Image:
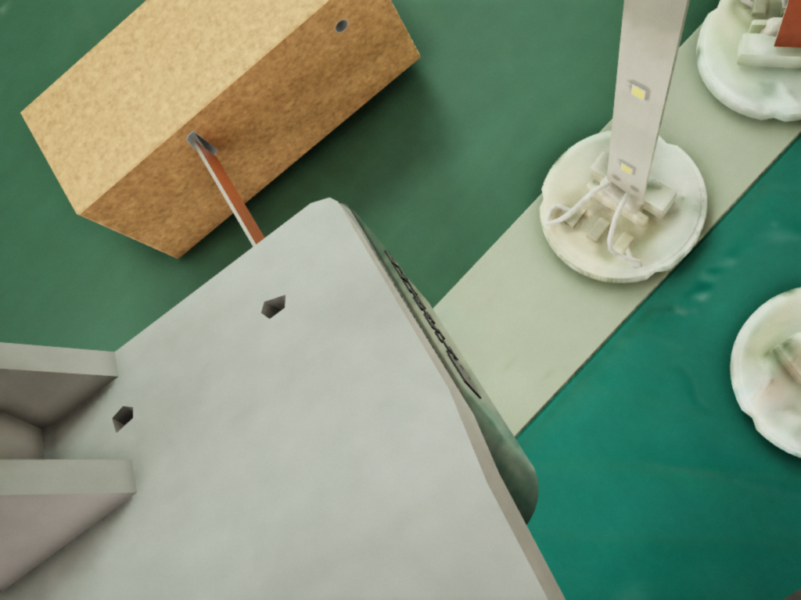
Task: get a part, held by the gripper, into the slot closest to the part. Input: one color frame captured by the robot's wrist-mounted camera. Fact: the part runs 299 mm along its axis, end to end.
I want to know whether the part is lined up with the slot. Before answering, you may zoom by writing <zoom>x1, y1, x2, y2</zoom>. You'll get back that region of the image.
<zoom>150, 120, 290, 260</zoom>
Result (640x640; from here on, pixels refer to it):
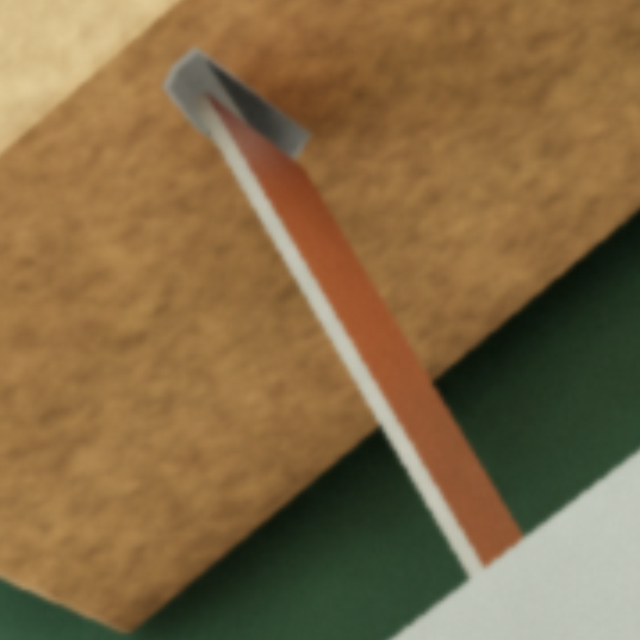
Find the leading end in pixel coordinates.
(248, 133)
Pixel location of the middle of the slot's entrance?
(233, 115)
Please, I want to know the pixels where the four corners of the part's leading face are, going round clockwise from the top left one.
(191, 100), (204, 89), (302, 165), (290, 175)
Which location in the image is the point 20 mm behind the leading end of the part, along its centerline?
(391, 391)
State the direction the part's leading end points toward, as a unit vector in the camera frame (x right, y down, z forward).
[-0.49, -0.78, 0.38]
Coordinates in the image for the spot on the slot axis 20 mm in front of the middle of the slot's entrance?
(400, 368)
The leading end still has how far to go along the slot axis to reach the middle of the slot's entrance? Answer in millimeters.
1.0 mm
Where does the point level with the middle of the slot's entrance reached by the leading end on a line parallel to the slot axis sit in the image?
(240, 121)
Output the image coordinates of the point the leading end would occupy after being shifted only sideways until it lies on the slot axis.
(241, 128)
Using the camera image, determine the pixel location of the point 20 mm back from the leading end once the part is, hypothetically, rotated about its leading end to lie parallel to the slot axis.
(415, 386)
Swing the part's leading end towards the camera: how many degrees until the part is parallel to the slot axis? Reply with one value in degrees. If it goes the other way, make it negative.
2.2
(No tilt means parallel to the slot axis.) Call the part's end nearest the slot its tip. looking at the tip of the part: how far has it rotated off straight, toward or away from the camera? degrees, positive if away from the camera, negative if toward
+2.2°
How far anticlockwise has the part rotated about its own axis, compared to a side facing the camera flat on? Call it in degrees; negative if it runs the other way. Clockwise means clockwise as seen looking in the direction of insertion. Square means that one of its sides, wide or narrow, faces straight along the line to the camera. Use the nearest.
16.5
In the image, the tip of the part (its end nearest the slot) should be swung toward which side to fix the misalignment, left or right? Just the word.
left
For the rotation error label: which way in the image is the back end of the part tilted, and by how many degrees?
Left, 3.6°
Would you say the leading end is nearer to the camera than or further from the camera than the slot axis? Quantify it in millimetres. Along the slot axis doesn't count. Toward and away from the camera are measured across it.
further, 0.7 mm
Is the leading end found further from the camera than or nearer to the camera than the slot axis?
further
